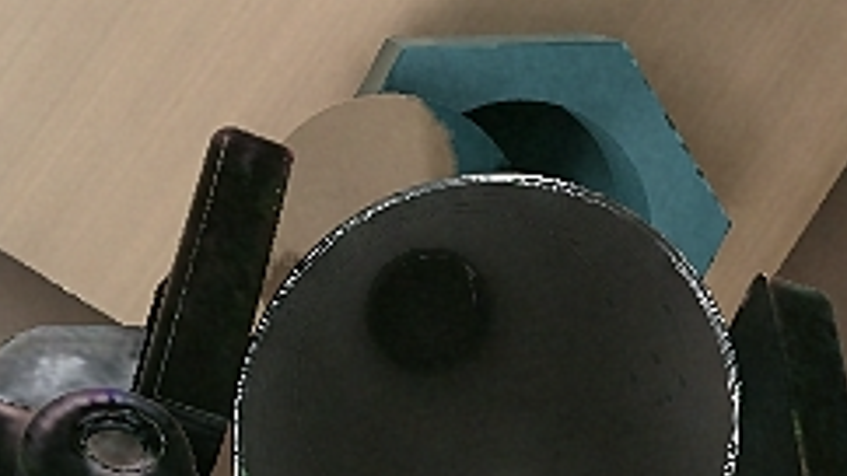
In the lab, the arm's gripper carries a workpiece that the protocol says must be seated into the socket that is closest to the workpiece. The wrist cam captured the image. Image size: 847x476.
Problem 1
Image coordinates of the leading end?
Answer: (387, 233)
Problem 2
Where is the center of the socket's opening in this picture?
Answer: (519, 235)
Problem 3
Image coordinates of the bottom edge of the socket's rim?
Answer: (519, 369)
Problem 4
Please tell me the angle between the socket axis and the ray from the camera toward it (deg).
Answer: 13°
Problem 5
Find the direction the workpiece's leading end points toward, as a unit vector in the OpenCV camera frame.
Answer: [-0.16, -0.05, 0.99]
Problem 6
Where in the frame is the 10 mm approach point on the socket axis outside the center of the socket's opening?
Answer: (529, 245)
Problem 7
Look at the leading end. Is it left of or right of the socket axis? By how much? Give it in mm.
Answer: left, 22.6 mm
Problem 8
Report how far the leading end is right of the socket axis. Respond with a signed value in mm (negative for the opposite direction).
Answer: -22.6
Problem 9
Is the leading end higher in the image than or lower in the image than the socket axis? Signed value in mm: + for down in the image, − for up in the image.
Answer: -2.3
